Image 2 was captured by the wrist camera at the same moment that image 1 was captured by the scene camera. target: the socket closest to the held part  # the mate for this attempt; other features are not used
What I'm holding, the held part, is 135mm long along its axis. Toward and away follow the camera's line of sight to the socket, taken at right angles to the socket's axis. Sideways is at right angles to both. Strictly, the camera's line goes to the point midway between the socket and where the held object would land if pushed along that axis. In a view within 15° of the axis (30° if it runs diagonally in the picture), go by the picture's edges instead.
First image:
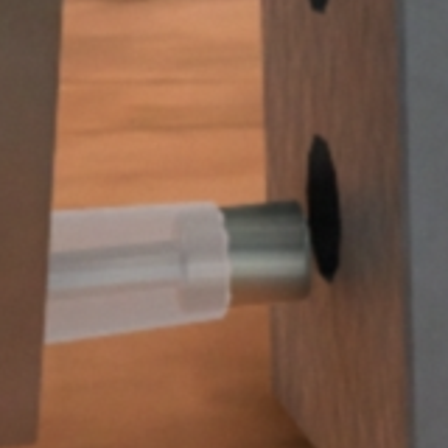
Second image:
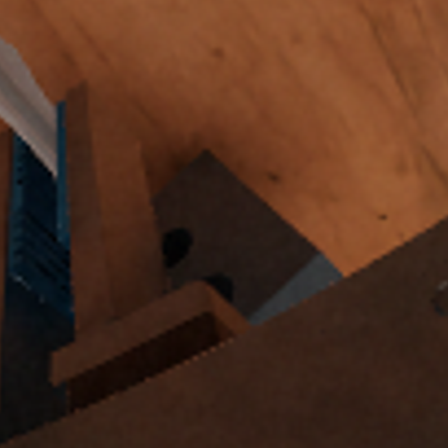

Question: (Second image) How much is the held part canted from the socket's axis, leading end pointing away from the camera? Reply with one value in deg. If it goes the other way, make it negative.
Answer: -0.9
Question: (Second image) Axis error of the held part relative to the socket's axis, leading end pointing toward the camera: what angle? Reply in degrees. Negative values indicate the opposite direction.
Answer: 0.9
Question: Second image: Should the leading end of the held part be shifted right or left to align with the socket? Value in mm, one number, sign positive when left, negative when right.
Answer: -3
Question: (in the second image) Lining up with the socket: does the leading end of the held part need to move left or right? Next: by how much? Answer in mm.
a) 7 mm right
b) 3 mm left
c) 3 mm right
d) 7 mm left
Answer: c
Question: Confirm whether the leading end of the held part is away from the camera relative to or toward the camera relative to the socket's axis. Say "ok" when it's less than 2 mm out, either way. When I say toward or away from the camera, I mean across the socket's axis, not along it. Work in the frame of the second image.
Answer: Away
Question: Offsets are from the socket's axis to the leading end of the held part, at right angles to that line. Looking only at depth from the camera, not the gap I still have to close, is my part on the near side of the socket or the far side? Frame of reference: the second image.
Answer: It's on the far side.
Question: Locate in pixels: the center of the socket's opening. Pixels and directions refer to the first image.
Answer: (323, 208)
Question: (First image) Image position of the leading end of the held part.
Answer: (303, 250)
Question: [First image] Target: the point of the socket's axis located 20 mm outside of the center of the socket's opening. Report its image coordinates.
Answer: (97, 228)
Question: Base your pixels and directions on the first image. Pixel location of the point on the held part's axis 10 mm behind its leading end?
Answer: (188, 262)
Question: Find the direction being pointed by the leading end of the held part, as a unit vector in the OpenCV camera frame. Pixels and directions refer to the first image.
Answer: [0.96, -0.05, 0.27]
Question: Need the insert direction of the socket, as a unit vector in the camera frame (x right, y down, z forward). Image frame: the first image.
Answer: [0.95, -0.03, 0.30]
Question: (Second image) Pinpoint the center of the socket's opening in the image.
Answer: (171, 248)
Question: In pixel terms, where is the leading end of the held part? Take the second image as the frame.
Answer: (150, 246)
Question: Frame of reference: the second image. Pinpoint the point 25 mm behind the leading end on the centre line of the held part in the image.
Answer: (91, 183)
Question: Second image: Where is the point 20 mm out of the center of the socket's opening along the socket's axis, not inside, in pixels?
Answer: (123, 201)
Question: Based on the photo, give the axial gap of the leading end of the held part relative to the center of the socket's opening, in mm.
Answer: 3 mm
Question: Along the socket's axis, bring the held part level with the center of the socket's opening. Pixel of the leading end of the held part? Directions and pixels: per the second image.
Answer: (156, 252)
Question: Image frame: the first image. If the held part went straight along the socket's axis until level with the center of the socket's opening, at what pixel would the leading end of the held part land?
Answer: (333, 247)
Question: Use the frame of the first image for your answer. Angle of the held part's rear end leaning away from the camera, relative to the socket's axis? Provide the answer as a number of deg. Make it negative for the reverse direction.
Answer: 2.4
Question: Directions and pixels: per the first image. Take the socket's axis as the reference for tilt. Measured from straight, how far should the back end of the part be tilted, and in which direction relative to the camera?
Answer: 2.4°, toward the camera
